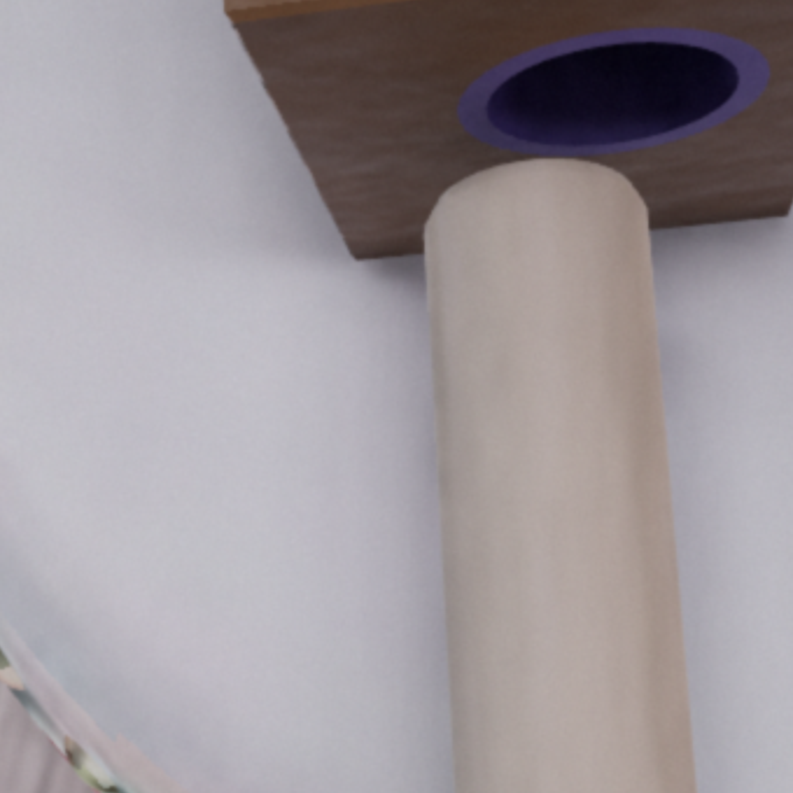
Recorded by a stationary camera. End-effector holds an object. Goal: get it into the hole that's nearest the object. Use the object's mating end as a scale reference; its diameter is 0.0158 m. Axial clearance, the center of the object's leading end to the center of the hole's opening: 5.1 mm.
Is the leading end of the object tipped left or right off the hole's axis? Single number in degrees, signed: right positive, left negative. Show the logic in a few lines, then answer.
Leading end at [532, 200]
30 mm back along its center line: [561, 610]
If it were straight, that would be at [560, 618]
The difference has a component of 3.0 px right
At about 14.67 px/mm, that's 3.0 / 14.67 = 0.2 mm
Its tail end leans asin(0.2 / 30) = 0° that way
So: 0
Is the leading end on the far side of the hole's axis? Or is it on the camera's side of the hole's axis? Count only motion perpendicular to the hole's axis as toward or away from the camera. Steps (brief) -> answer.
Leading end at [532, 200], hole at [610, 98]
Gap along the axis ≈ 5.1 mm
Pushed straight in, it lands at [528, 132]
Its miss has a component of 23.8 px away from the camera
Scale that way ≈ 5.47 px/mm
Offset = 23.8 / 5.47 = 4.4 mm
So: Far side
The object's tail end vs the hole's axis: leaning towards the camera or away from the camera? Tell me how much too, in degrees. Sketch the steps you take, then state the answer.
If it were straight, the object would be seen about 71° from end-on
It's seen about 64° from end-on
Its tail end leans 71 - 64 = 7° towards the camera, so its leading end points away from the camera
So: Towards, 7°
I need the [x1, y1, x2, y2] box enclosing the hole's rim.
[486, 42, 739, 145]
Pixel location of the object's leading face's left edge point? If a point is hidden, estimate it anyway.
[427, 213]
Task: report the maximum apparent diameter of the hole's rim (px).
255 px
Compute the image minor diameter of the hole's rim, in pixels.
98 px
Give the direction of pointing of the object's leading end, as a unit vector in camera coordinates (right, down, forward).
[-0.04, -0.98, 0.20]
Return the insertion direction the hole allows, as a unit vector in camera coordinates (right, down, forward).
[-0.05, -1.00, 0.07]
